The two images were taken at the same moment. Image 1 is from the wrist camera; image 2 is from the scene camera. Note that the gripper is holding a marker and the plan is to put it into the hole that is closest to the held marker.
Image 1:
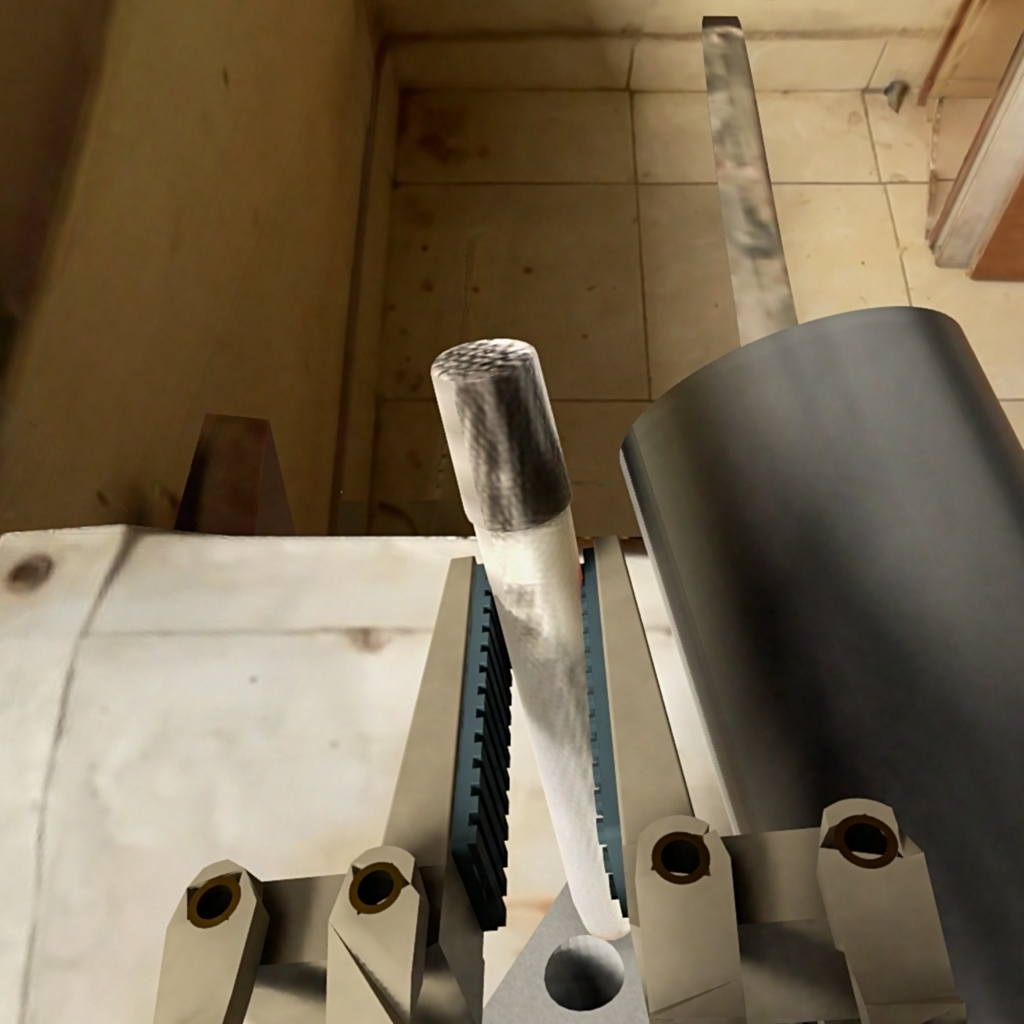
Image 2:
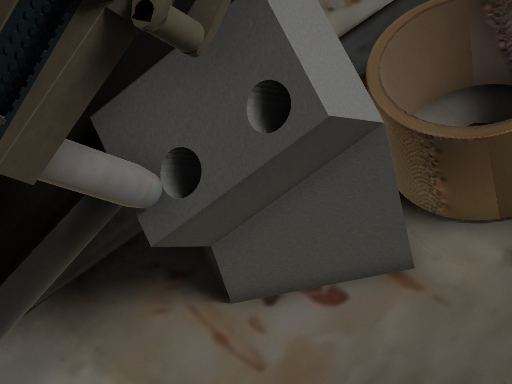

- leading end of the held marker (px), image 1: (609, 914)
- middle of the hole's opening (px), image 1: (583, 971)
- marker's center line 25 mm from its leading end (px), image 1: (594, 848)
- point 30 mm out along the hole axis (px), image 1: (564, 871)
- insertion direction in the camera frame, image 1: [0.16, 0.90, 0.40]
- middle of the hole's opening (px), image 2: (180, 173)
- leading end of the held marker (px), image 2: (148, 191)
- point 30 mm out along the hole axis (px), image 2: (128, 170)
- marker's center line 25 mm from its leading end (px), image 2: (110, 179)
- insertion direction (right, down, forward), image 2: [0.54, 0.02, 0.84]
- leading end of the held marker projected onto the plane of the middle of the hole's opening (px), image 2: (154, 191)
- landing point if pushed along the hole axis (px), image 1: (611, 926)

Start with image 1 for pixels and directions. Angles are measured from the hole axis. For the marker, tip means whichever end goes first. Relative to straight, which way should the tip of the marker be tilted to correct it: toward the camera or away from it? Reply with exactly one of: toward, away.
toward

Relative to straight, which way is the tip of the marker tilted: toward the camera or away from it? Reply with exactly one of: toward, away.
away

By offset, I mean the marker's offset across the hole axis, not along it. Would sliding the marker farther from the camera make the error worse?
Yes

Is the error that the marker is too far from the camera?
Yes

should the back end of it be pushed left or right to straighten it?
right

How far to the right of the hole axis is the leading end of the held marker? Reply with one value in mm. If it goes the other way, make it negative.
8.0

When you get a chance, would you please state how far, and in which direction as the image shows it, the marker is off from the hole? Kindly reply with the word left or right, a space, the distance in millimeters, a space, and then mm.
right 8.0 mm

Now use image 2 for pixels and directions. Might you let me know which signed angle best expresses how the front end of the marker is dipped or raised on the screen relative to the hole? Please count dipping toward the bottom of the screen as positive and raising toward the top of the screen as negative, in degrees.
+8°
